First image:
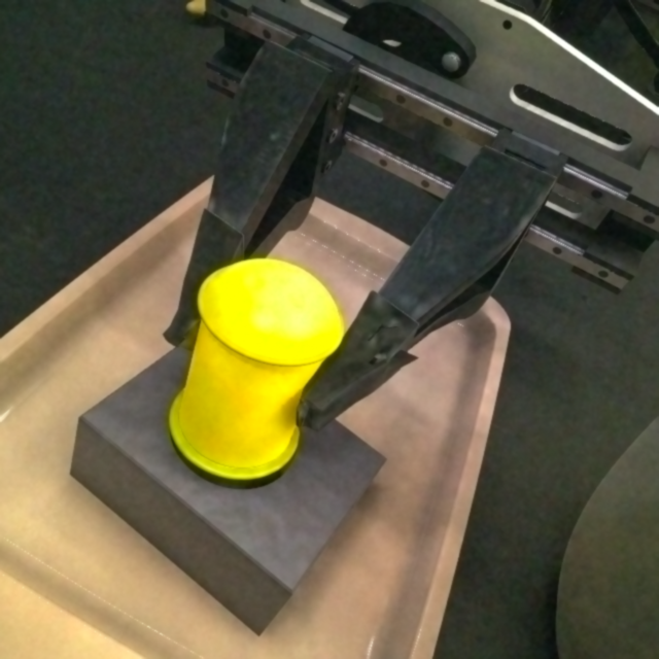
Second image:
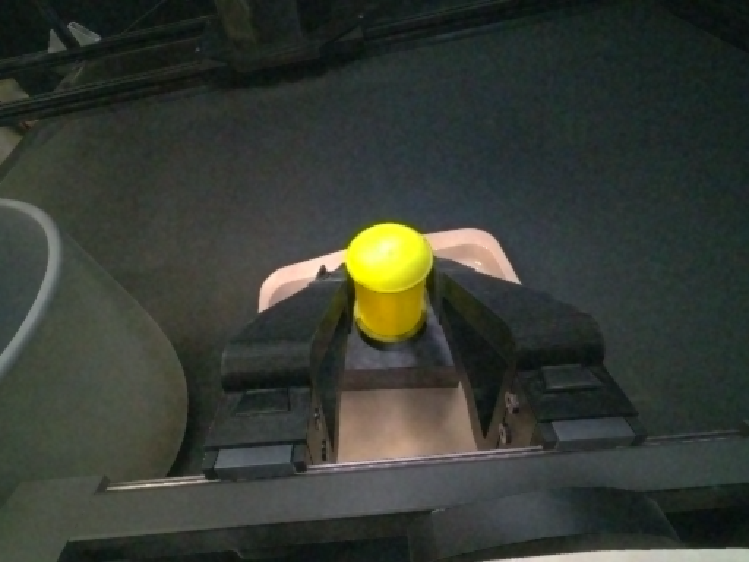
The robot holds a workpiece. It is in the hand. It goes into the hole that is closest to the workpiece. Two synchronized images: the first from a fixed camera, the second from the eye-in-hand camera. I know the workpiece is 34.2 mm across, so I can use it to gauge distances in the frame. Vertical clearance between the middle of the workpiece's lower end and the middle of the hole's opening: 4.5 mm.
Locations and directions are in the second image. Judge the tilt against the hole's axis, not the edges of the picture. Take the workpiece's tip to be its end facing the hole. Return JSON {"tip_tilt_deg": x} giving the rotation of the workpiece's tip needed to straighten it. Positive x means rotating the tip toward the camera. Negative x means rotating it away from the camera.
{"tip_tilt_deg": 1.9}

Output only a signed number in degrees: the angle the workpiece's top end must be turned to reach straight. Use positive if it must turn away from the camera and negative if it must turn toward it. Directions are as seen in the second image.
1.9

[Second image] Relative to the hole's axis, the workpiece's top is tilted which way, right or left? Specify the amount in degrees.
Right, 4.3°

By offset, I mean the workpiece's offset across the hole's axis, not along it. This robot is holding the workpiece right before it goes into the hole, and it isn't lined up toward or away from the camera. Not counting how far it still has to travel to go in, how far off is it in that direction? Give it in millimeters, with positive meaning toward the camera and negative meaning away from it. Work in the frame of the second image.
-2.0 mm

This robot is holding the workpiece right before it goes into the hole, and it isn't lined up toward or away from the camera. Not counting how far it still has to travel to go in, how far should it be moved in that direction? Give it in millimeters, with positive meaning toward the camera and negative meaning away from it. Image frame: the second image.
+2.0 mm
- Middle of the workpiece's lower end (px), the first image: (235, 425)
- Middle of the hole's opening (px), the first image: (235, 430)
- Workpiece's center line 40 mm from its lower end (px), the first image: (272, 313)
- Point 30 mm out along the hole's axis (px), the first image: (267, 360)
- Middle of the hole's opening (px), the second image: (391, 318)
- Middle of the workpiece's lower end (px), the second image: (390, 309)
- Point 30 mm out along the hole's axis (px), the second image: (384, 282)
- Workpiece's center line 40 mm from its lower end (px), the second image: (389, 257)
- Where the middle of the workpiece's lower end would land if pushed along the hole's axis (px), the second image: (391, 314)
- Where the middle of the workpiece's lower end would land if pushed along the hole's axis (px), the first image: (230, 435)
